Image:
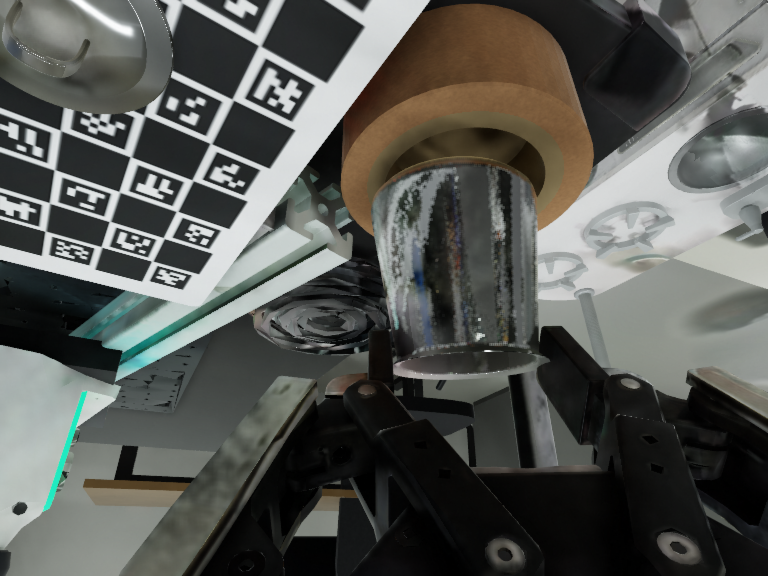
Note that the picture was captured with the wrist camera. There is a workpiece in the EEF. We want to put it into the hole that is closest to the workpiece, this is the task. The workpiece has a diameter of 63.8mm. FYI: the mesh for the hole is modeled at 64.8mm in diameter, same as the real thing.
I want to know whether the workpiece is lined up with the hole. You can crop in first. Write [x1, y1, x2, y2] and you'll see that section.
[260, 70, 690, 500]
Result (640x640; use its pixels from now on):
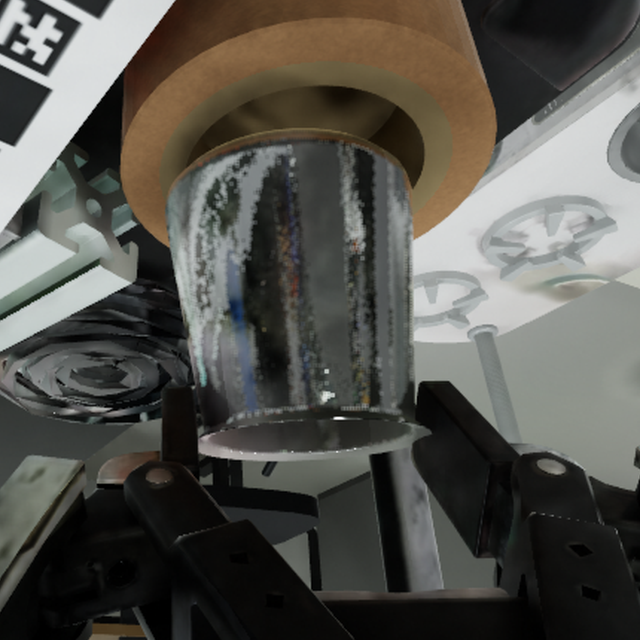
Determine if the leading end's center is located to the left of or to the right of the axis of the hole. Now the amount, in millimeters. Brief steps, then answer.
Leading end at [283, 188], hole at [302, 177]
Gap along the axis ≈ 6.9 mm
Pushed straight in, it lands at [281, 168]
Its miss has a component of 19.8 px to the left
Scale that way ≈ 3.72 px/mm
Offset = 19.8 / 3.72 = 5.3 mm
Final answer: 5.3 mm left
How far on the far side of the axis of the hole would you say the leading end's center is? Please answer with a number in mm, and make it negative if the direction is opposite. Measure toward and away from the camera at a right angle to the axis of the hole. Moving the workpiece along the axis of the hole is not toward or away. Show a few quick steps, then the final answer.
Leading end at [283, 188], hole at [302, 177]
Gap along the axis ≈ 6.9 mm
Pushed straight in, it lands at [281, 168]
Its miss has a component of 11.2 px nearer to the camera
Scale that way ≈ 2.44 px/mm
Offset = 11.2 / 2.44 = 4.6 mm
Final answer: -4.6
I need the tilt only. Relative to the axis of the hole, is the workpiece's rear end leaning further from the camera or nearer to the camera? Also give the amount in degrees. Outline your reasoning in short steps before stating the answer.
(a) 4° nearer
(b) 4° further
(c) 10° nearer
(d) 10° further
Leading end at [283, 188]
50 mm back along its center line: [297, 369]
If it were straight, that would be at [301, 356]
The difference has a component of 15.4 px further from the camera
At about 1.84 px/mm, that's 15.4 / 1.84 = 8.4 mm
Its rear end leans asin(8.4 / 50) = 10° that way, so its leading end points nearer to the camera
Final answer: d
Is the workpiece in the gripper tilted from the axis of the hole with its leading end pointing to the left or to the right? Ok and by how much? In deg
2° right
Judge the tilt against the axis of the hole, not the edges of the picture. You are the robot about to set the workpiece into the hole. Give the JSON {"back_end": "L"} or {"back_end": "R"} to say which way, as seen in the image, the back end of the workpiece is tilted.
{"back_end": "L"}
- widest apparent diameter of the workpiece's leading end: 223 px
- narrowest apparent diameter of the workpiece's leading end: 112 px
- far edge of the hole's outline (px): [308, 244]
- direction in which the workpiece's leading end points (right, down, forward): [-0.02, -0.94, 0.34]
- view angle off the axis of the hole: 50°
